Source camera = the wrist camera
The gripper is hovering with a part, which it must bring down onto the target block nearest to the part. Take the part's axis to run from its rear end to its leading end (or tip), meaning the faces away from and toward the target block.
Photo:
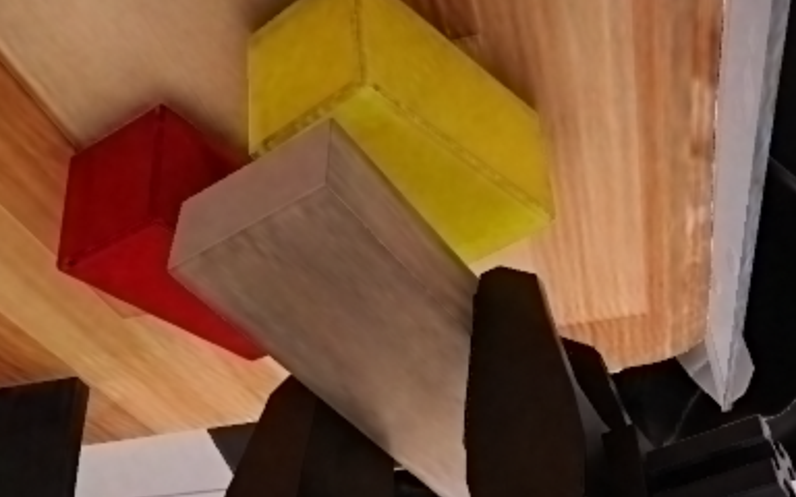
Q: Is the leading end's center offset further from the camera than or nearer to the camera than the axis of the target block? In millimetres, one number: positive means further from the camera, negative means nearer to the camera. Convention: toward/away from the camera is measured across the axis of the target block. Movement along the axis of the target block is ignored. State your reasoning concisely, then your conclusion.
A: Leading end at (424, 327), target block at (412, 194)
Gap along the axis ≈ 30.4 mm
Pushed straight on, it lands at (412, 182)
Its miss has a component of 12.3 px nearer to the camera
Scale that way ≈ 3.1 px/mm
Offset = 12.3 / 3.1 = 4.0 mm
=> -4.0

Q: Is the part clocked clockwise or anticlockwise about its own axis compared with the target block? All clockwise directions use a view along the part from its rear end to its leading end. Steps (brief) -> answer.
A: Across its leading end, its midline runs from (357, 357) to (496, 296)
Matched to the target block, that would run from (362, 361) to (491, 291)
So it's rolled about 6° clockwise
=> Clockwise

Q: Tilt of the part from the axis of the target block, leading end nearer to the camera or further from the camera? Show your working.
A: If it were straight, the part would be seen about 63° from end-on
It's seen about 49° from end-on
Its rear end leans 63 - 49 = 14° nearer to the camera, so its leading end points further from the camera
=> Further
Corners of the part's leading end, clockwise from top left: (181, 200), (331, 113), (615, 428), (486, 473)
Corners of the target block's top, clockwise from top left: (243, 158), (362, 82), (561, 225), (450, 277)
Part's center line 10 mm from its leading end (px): (425, 374)
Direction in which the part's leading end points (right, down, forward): [0.02, -0.72, 0.69]
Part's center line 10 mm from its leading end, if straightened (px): (428, 381)
